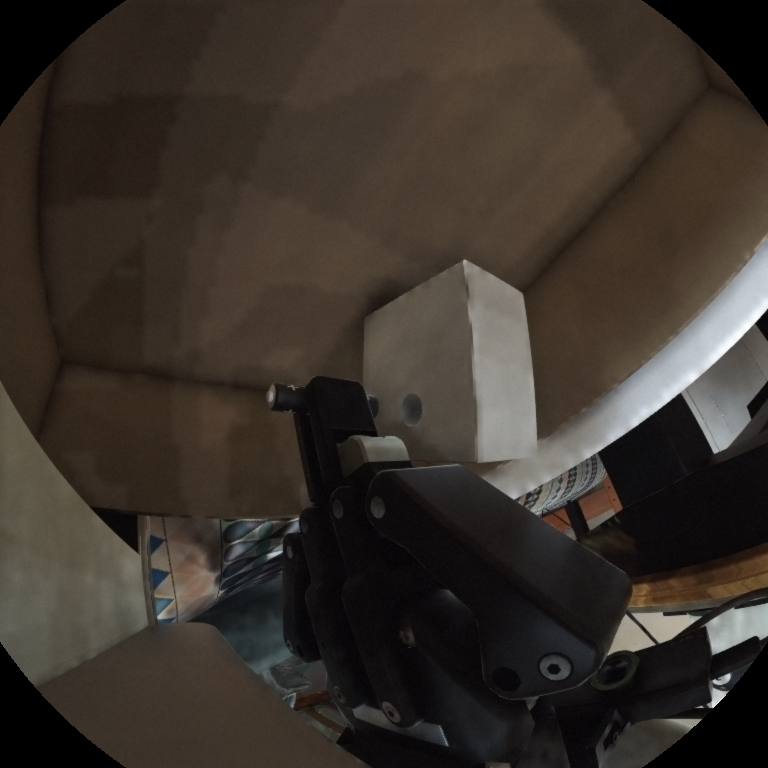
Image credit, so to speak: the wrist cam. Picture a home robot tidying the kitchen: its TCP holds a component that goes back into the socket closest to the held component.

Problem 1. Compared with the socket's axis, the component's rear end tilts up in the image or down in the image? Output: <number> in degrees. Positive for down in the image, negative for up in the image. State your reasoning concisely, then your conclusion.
Leading end at (372, 407)
30 mm back along its center line: (304, 400)
If it were straight, that would be at (301, 401)
The difference has a component of 0.9 px up in the image
At about 2.84 px/mm, that's 0.9 / 2.84 = 0.3 mm
Its rear end leans asin(0.3 / 30) = 1° that way, so its leading end points down in the image
So: -1

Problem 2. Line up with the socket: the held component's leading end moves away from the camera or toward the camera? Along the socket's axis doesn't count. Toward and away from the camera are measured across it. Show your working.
Leading end at (372, 407), socket at (411, 409)
Gap along the axis ≈ 12.3 mm
Pushed straight in, it lands at (397, 410)
Its miss has a component of 14.1 px away from the camera
Scale that way ≈ 1.5 px/mm
Offset = 14.1 / 1.5 = 9.4 mm
So: toward

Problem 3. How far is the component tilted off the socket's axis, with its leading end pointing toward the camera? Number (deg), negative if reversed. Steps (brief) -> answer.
Leading end at (372, 407)
30 mm back along its center line: (304, 400)
If it were straight, that would be at (301, 401)
The difference has a component of 2.3 px toward the camera
At about 0.95 px/mm, that's 2.3 / 0.95 = 2.4 mm
Its rear end leans asin(2.4 / 30) = 5° that way, so its leading end points away from the camera
So: -5

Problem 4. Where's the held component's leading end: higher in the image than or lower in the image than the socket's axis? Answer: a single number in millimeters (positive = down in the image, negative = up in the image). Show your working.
Leading end at (372, 407), socket at (411, 409)
Gap along the axis ≈ 12.3 mm
Pushed straight in, it lands at (397, 410)
Its miss has a component of 1.4 px down in the image
Scale that way ≈ 2.44 px/mm
Offset = 1.4 / 2.44 = 0.6 mm
So: 0.6

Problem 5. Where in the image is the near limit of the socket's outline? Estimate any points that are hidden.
(422, 410)

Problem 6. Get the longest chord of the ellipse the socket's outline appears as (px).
33 px

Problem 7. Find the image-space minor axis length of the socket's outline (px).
21 px

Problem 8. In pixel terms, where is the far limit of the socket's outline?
(401, 409)

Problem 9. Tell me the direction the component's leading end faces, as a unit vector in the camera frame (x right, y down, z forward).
[0.77, 0.13, 0.62]

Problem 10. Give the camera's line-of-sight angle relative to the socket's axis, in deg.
51°

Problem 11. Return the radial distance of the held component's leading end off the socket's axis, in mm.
9.4 mm
